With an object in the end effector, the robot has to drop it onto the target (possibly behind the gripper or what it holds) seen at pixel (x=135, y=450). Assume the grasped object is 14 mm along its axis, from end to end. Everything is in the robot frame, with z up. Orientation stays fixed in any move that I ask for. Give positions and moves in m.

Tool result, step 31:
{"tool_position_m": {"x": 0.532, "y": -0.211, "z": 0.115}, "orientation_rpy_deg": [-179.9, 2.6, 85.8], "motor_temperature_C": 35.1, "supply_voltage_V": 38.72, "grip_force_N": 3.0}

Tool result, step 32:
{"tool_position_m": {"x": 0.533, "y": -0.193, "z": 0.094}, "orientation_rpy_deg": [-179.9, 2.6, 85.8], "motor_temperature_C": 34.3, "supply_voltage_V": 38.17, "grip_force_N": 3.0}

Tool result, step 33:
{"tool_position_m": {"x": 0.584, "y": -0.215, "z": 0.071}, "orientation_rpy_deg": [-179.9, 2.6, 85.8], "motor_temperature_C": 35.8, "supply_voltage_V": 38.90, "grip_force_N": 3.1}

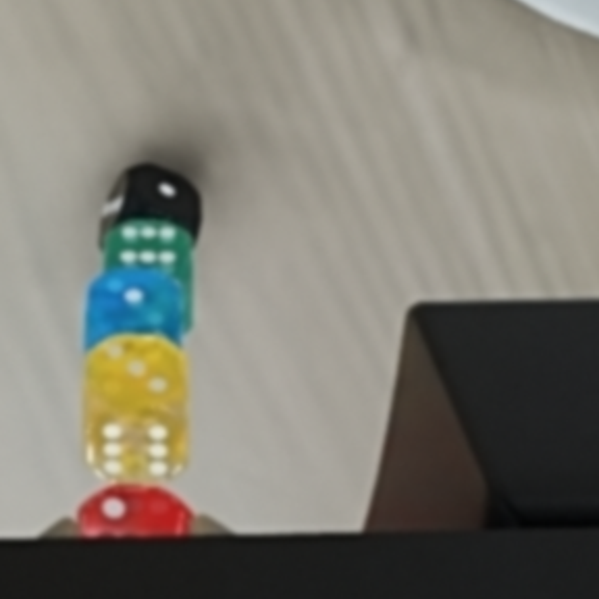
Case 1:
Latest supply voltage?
38.90 V

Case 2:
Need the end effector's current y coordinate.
-0.215 m

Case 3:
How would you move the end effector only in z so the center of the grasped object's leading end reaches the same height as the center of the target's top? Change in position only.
{"x": 0.000, "y": 0.000, "z": -0.010}

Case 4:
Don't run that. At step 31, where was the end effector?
{"x": 0.532, "y": -0.211, "z": 0.115}

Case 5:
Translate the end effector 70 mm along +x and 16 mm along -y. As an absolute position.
{"x": 0.654, "y": -0.231, "z": 0.071}
